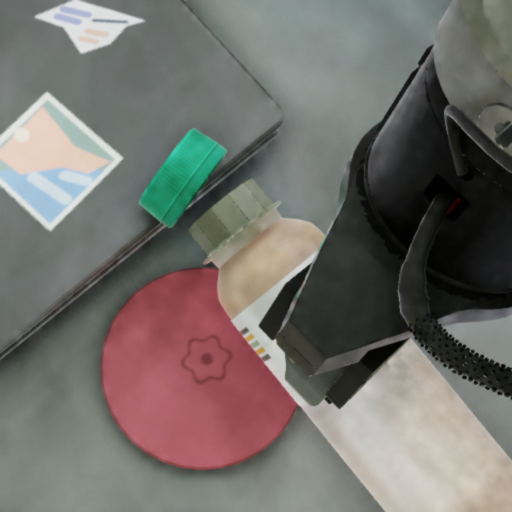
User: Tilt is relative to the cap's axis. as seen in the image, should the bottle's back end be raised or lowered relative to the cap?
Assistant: it should be raised.
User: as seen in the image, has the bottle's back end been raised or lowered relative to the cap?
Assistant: it's been lowered.
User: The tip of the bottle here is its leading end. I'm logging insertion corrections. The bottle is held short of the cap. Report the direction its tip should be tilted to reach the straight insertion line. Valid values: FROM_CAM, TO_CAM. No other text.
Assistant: TO_CAM
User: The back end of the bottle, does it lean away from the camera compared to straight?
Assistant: No
